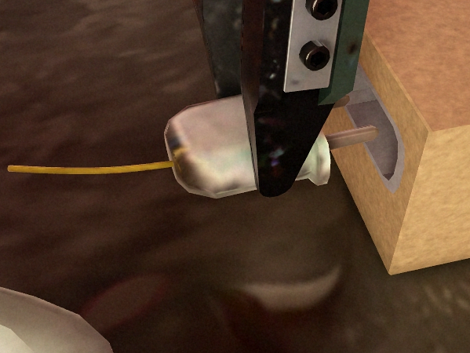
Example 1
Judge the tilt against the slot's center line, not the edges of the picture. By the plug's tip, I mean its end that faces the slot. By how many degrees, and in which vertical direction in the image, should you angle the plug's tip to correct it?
2° down
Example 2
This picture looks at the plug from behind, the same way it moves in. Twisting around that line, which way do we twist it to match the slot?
Clockwise.
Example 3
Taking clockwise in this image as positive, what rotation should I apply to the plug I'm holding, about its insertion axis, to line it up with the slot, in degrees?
+11°
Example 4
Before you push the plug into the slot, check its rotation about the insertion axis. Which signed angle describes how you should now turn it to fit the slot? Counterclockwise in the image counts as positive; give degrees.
-11°
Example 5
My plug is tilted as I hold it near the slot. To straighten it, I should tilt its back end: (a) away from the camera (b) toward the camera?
a
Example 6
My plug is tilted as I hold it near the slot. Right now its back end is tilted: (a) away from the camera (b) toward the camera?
b
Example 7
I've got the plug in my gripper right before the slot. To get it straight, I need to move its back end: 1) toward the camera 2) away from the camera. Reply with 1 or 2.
2
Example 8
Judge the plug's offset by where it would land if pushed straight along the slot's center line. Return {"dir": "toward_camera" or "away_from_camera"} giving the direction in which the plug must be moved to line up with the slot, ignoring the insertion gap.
{"dir": "away_from_camera"}
